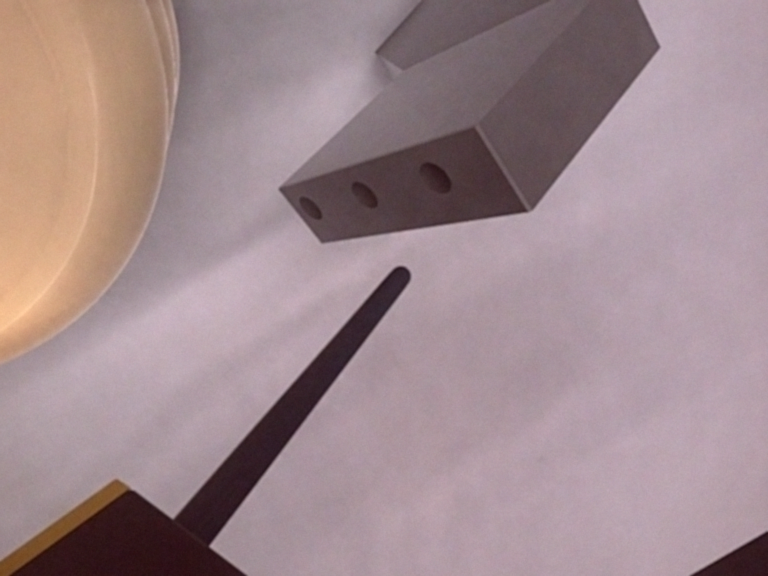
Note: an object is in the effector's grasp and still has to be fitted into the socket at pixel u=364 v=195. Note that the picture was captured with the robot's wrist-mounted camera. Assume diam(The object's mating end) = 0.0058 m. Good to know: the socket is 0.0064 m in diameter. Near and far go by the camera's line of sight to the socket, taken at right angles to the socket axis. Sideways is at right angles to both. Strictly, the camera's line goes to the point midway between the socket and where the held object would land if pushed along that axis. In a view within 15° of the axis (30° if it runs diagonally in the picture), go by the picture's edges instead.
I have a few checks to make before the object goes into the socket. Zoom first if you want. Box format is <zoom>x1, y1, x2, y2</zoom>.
<zoom>240, 140, 480, 380</zoom>
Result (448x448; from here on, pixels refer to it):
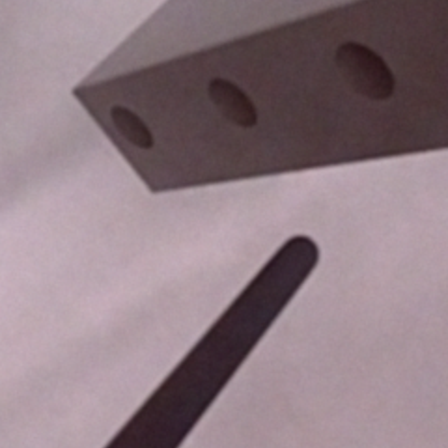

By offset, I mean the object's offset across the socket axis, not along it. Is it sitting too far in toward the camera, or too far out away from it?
Too far out away from it

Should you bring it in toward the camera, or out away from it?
In toward the camera

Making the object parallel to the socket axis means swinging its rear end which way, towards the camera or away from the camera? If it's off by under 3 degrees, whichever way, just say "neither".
away

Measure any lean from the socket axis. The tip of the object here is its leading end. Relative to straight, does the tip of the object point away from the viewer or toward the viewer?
away

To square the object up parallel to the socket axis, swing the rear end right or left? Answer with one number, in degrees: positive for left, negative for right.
0.8

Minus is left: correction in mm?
-16.1 mm

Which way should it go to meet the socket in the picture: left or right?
Left
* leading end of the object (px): (309, 242)
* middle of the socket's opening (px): (232, 103)
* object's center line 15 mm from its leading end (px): (235, 334)
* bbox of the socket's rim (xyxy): [208, 78, 257, 127]
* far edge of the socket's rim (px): (223, 115)
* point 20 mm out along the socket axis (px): (107, 232)
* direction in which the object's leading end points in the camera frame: [0.54, -0.65, 0.54]
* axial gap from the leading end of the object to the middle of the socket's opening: 0.6 mm
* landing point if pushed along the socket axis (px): (312, 239)
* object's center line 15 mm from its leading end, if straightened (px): (228, 337)
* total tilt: 6.9 degrees
